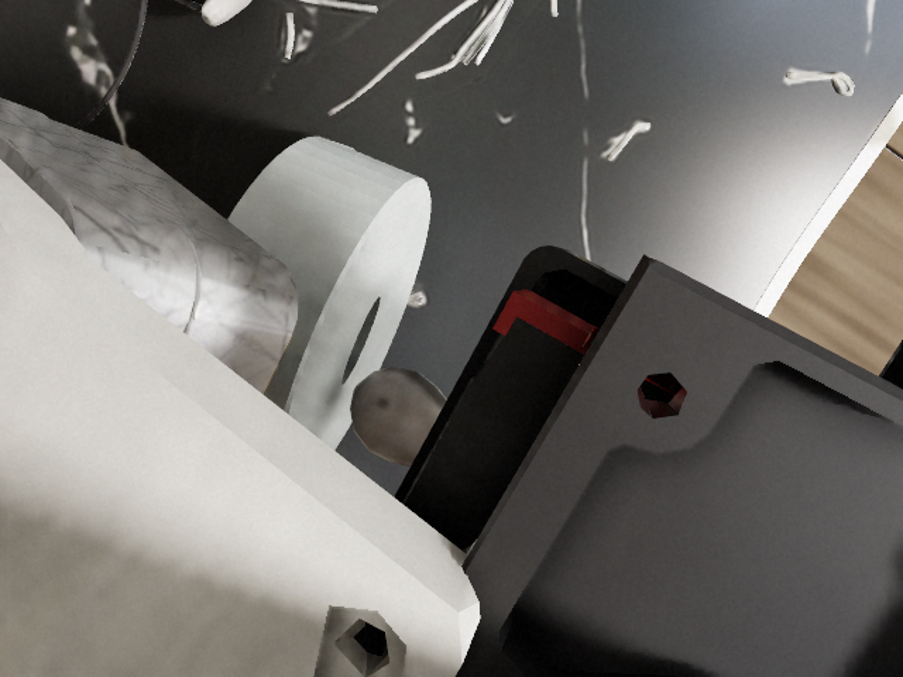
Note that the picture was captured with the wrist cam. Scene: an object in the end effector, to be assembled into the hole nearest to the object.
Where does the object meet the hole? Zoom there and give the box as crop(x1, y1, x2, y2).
crop(210, 250, 490, 530)
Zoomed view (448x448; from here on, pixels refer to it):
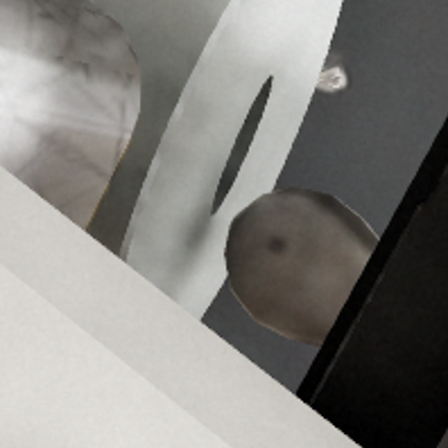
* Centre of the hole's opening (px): (242, 145)
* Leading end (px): (236, 220)
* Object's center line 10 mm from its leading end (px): (301, 264)
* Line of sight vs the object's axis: 67.7°
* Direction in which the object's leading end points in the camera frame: [-0.80, -0.50, 0.32]
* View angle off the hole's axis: 78.3°
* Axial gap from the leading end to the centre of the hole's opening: 3.4 mm
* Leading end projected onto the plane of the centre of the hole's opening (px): (211, 209)
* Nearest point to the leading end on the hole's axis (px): (267, 156)

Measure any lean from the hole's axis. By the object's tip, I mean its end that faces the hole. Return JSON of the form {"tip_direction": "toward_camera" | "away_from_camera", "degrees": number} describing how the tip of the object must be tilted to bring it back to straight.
{"tip_direction": "toward_camera", "degrees": 12.3}

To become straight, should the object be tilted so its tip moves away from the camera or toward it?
It should be tilted so its tip moves toward the camera.

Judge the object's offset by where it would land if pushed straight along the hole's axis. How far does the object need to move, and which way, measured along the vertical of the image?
8.6 mm toward the top

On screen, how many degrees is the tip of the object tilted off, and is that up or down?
9.1°, up

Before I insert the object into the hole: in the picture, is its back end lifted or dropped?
Dropped

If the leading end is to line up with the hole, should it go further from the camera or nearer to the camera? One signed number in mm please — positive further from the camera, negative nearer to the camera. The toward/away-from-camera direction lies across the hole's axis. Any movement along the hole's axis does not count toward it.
0.9
